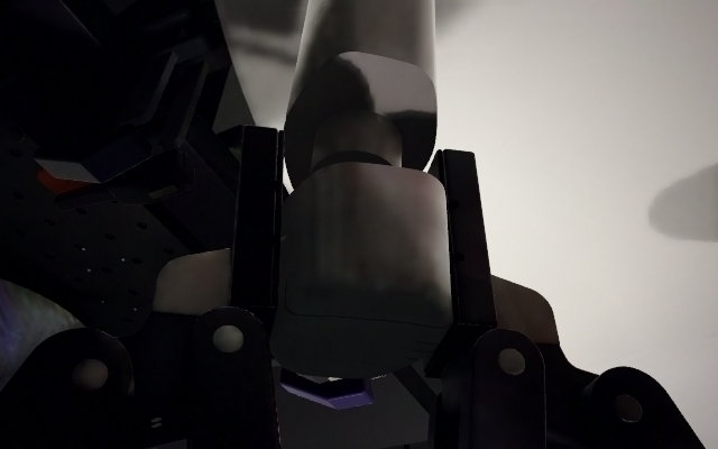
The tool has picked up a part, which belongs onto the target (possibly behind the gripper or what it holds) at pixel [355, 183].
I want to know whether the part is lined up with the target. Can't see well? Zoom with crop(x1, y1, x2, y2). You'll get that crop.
crop(220, 90, 560, 430)
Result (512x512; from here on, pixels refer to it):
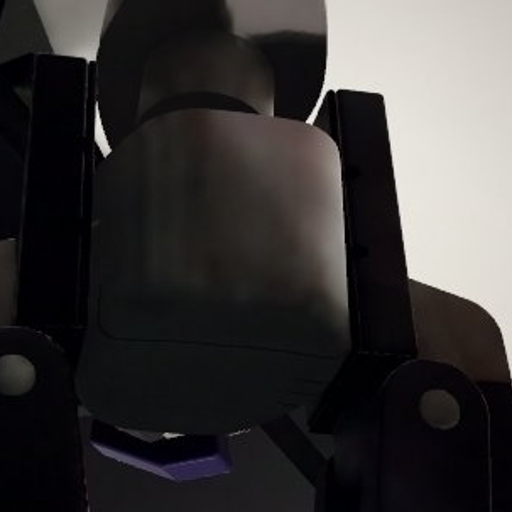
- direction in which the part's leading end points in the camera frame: [0.00, -0.88, 0.48]

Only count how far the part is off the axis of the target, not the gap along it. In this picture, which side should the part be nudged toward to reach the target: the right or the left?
It should be nudged toward the left.

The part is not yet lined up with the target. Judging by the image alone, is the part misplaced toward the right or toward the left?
Toward the right

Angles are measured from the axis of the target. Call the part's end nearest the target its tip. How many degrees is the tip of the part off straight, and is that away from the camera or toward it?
10°, toward the camera

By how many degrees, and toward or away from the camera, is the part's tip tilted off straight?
10 degrees, toward the camera.
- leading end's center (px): [205, 211]

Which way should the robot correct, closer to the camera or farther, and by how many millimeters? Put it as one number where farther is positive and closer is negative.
+3 mm

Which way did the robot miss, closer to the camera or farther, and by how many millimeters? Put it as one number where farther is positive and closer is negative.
-3 mm
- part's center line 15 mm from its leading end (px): [204, 326]

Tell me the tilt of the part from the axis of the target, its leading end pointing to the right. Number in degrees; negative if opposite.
-3
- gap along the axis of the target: 14 mm
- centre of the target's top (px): [204, 141]
